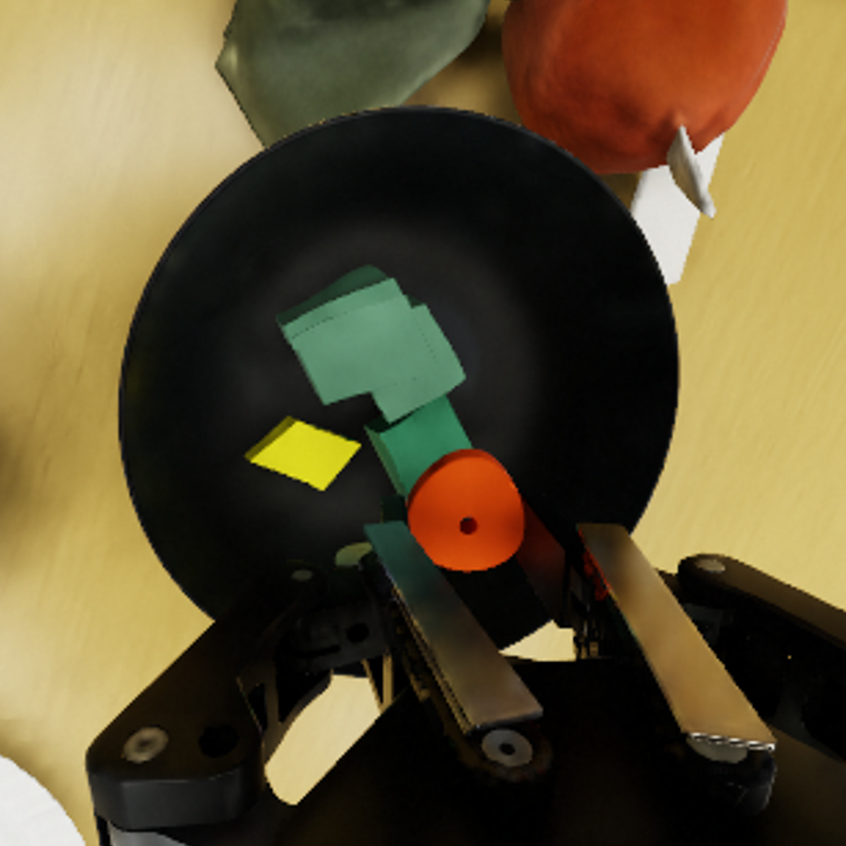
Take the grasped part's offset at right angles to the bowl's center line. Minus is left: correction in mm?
-10 mm
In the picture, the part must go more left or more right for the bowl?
More left
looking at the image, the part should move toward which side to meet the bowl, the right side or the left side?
the left side
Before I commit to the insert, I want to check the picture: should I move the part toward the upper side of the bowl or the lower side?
Move it toward the upper side in the picture.
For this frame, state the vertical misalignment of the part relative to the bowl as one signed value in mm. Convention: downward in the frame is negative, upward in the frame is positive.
-22 mm
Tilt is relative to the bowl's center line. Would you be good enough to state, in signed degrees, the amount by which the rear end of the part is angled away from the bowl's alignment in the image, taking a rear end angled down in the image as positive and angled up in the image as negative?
+7°
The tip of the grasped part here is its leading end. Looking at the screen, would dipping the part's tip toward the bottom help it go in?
Yes
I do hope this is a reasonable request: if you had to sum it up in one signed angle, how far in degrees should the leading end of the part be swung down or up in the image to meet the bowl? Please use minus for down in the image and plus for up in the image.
-7°
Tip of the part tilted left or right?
Right
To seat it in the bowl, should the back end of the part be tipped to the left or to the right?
right
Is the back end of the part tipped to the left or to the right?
left
